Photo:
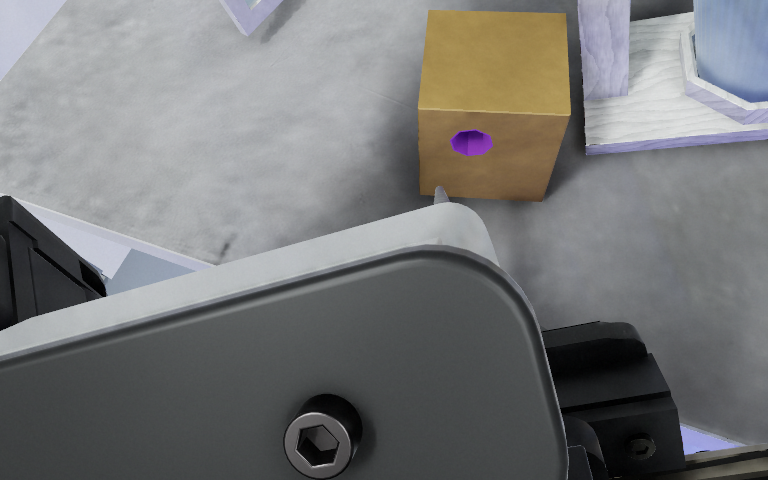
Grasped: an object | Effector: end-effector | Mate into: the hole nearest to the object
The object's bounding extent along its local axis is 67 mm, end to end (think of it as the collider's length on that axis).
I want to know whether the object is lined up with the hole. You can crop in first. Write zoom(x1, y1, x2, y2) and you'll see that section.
zoom(360, 50, 530, 220)
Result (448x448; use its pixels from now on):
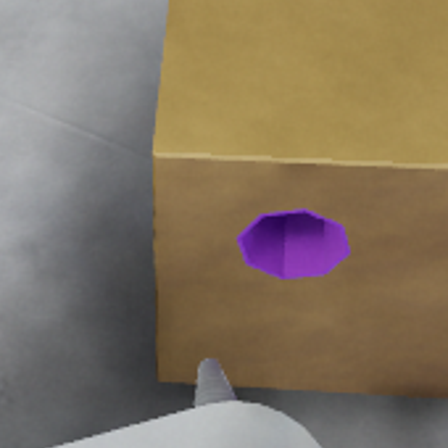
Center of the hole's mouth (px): (293, 245)
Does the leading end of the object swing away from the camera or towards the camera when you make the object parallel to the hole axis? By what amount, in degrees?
Towards, 3 degrees
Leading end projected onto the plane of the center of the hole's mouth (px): (220, 213)
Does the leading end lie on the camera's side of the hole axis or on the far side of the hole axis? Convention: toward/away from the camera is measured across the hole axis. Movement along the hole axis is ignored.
Camera's side
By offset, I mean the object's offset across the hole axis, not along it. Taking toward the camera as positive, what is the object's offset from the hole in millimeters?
7 mm
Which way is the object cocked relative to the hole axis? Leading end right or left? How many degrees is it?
Left, 12 degrees
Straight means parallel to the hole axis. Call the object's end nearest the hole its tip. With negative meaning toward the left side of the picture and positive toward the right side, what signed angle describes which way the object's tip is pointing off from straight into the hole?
-12°
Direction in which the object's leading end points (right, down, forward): [-0.09, -0.85, 0.52]
